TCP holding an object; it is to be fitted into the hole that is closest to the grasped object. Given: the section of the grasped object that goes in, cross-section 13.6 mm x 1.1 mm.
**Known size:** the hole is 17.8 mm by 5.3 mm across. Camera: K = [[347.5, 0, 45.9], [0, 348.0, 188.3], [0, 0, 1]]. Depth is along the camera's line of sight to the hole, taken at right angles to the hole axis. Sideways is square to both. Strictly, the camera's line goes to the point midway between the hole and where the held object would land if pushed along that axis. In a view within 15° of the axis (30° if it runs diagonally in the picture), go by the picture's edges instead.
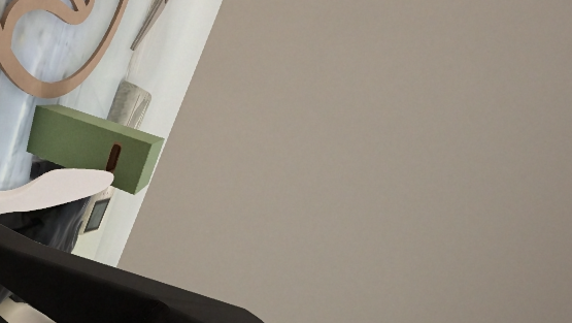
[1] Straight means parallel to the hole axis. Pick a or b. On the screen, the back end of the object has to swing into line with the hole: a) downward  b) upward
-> a

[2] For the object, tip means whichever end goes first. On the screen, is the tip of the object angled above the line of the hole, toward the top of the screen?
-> No

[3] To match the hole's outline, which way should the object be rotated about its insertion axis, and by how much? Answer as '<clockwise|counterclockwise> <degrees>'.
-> counterclockwise 13.1

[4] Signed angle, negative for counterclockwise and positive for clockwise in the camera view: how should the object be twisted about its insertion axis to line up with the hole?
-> -13.1°

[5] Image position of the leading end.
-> (111, 181)

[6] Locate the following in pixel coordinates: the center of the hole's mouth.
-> (113, 159)

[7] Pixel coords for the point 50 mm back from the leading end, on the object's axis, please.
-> (64, 187)

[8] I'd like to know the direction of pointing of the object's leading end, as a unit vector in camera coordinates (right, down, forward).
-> [0.55, -0.07, 0.83]

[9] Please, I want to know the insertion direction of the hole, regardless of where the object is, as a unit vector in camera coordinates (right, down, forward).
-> [0.50, -0.21, 0.84]

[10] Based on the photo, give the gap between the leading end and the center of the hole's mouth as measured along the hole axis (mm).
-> 15.1 mm

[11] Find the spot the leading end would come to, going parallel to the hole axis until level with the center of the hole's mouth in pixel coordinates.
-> (120, 176)

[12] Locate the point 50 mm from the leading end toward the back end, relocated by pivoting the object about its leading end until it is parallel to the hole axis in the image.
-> (70, 205)

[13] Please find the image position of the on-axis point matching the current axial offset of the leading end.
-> (103, 163)

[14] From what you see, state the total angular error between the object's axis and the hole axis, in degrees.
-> 8.8 degrees
